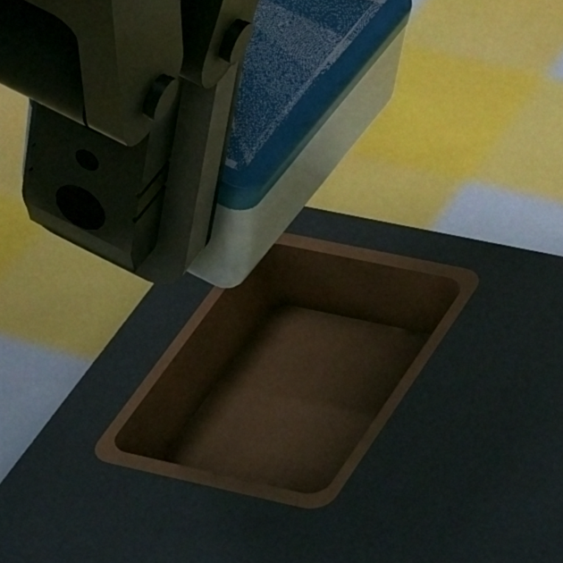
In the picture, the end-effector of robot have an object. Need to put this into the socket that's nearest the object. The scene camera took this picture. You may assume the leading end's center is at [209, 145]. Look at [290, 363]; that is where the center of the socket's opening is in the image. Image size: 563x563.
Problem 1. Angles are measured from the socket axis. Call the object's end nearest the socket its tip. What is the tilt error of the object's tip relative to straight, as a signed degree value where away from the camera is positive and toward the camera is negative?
+11°

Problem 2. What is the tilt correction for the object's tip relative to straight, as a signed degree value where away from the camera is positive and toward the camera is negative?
-11°

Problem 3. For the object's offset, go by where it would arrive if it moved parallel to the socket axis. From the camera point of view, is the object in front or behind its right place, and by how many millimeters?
In front, 2 mm

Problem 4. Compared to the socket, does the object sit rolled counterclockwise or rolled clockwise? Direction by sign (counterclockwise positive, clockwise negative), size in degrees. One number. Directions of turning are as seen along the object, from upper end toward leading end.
-2

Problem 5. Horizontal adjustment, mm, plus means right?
4 mm

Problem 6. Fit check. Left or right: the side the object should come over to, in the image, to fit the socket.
Right

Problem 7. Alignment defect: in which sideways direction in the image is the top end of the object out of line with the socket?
Right

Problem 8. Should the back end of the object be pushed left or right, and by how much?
Left, 15°
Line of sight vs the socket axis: 50°
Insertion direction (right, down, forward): [0.12, 0.76, 0.63]
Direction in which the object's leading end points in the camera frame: [-0.18, 0.67, 0.72]
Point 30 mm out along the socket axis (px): [249, 186]
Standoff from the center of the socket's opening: 39 mm
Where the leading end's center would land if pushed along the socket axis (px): [265, 377]
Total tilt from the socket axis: 19°
